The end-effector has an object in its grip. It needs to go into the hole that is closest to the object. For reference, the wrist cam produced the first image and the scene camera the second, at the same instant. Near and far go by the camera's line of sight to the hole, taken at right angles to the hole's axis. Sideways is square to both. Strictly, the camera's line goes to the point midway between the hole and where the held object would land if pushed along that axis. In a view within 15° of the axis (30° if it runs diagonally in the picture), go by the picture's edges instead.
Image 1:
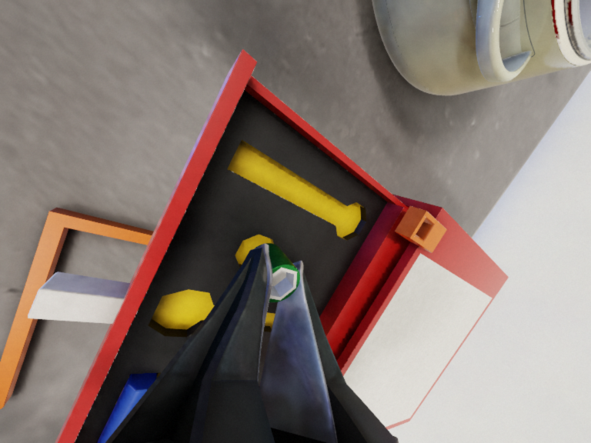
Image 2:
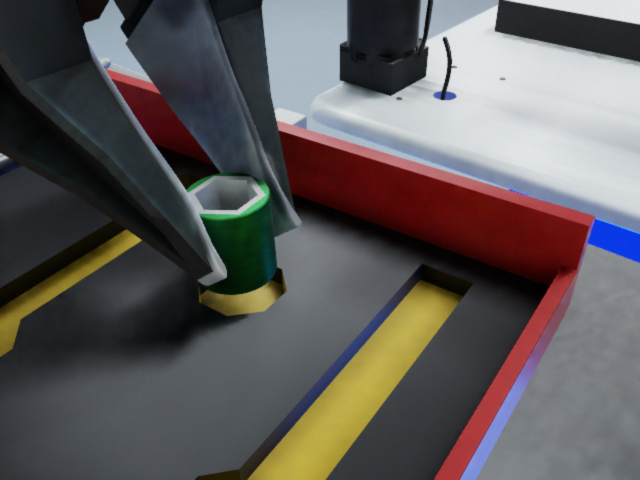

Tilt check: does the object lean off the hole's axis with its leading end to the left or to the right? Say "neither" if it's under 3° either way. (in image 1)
neither
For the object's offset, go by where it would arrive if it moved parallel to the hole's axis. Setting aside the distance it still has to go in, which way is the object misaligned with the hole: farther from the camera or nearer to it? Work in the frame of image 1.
Farther
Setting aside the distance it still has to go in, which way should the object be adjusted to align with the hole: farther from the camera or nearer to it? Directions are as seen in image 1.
Nearer
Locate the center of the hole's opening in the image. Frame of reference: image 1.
(256, 253)
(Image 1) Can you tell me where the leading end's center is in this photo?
(265, 259)
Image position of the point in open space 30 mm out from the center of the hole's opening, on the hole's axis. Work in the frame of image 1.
(273, 281)
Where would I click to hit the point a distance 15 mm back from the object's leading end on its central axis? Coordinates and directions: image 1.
(274, 274)
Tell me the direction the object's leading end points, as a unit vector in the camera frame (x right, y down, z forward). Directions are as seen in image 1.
[-0.45, -0.36, 0.82]
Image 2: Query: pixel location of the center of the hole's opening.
(242, 285)
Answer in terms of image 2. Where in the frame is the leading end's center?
(236, 268)
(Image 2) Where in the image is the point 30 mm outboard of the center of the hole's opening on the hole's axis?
(232, 194)
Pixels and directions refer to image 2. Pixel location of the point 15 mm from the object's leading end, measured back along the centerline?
(230, 223)
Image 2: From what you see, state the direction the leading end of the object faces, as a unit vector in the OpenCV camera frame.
[0.03, 0.80, 0.60]
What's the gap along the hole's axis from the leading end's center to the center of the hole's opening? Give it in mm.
8 mm
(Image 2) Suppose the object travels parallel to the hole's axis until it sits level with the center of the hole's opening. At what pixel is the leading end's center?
(239, 291)
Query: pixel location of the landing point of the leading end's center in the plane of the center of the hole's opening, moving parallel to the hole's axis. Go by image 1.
(260, 253)
